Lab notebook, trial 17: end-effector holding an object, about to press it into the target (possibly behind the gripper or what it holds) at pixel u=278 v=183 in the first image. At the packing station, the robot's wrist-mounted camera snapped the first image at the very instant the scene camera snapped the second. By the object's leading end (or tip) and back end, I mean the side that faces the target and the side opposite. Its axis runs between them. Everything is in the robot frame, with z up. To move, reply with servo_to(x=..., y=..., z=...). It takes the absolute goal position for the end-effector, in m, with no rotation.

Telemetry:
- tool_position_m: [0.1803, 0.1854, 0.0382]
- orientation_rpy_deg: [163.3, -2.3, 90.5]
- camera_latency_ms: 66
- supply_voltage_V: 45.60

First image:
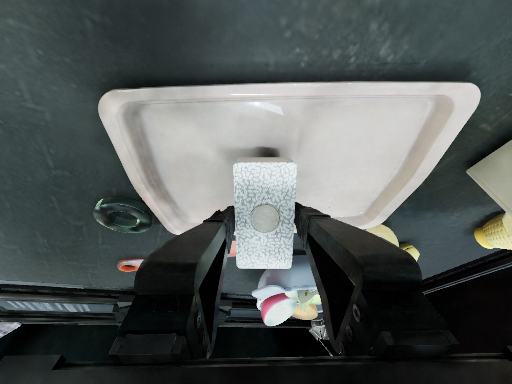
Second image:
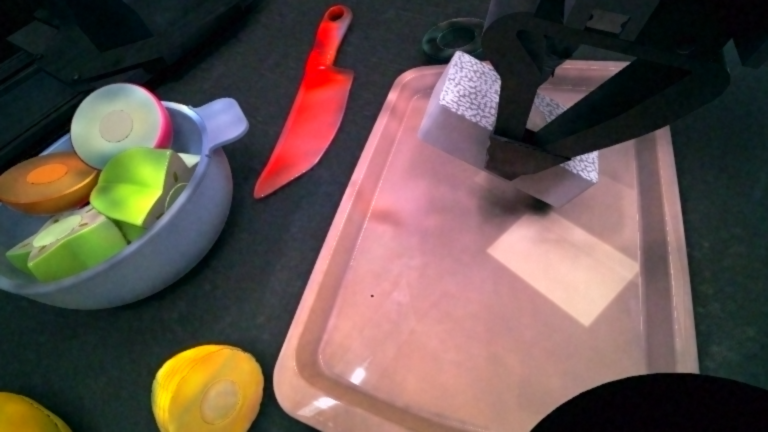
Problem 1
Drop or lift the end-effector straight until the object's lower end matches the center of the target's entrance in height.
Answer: servo_to(x=0.1803, y=0.1854, z=0.0145)
